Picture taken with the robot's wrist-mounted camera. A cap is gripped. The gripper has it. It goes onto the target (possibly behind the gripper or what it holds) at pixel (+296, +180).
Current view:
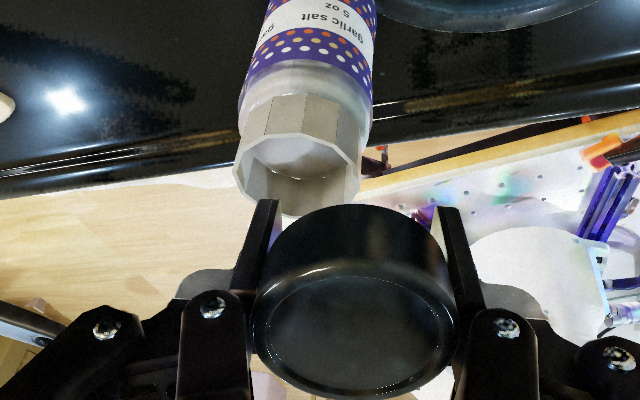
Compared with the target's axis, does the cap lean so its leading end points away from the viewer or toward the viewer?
Away
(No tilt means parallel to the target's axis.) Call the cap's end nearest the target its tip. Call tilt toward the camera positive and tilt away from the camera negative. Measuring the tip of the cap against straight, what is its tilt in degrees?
-17.8°
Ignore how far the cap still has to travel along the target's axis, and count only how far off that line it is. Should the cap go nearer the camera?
No
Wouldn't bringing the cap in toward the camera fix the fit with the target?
No
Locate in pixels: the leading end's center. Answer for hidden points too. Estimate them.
[356, 275]
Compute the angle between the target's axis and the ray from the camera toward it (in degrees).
48.8°
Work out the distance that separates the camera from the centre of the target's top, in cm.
13.8 cm
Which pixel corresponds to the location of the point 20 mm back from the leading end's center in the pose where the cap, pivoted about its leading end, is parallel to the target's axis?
[353, 353]
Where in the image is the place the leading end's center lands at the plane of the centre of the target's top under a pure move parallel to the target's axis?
[360, 178]
